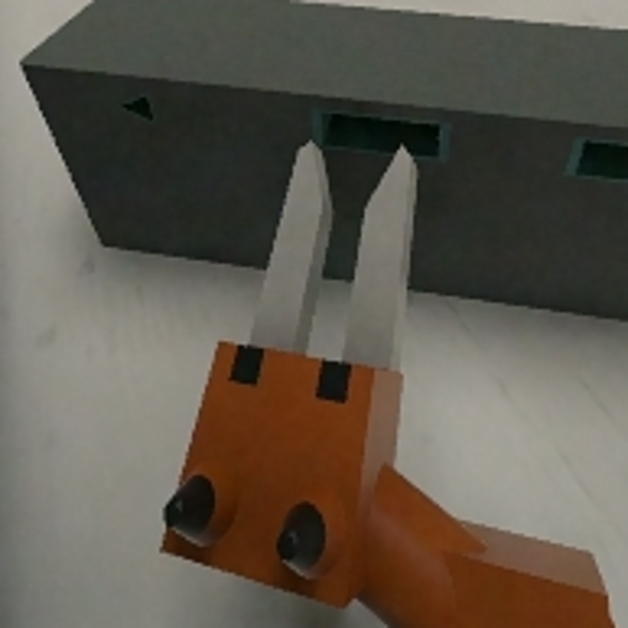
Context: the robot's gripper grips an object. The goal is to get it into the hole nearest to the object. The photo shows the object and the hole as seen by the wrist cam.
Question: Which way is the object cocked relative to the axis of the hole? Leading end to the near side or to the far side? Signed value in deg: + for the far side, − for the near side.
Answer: -22.7

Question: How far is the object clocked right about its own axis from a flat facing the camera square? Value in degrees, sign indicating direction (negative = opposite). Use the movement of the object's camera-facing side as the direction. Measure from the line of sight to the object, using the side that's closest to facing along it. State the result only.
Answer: -19.0

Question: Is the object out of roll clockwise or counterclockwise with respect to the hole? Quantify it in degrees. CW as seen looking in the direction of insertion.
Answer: 11.2 degrees counterclockwise

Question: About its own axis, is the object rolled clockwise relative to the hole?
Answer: No

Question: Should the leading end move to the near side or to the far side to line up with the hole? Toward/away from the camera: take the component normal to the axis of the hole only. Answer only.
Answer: Far side

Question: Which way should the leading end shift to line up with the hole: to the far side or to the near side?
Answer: Far side

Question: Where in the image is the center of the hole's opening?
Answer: (379, 135)

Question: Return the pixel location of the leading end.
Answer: (359, 149)

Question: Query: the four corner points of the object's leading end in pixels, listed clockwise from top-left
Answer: (303, 140), (410, 145), (416, 158), (314, 152)

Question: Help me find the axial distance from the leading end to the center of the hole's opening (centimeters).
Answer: 1.17

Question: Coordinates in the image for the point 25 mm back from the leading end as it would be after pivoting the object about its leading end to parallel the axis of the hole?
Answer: (329, 281)

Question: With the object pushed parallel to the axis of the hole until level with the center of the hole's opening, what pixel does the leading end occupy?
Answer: (369, 106)
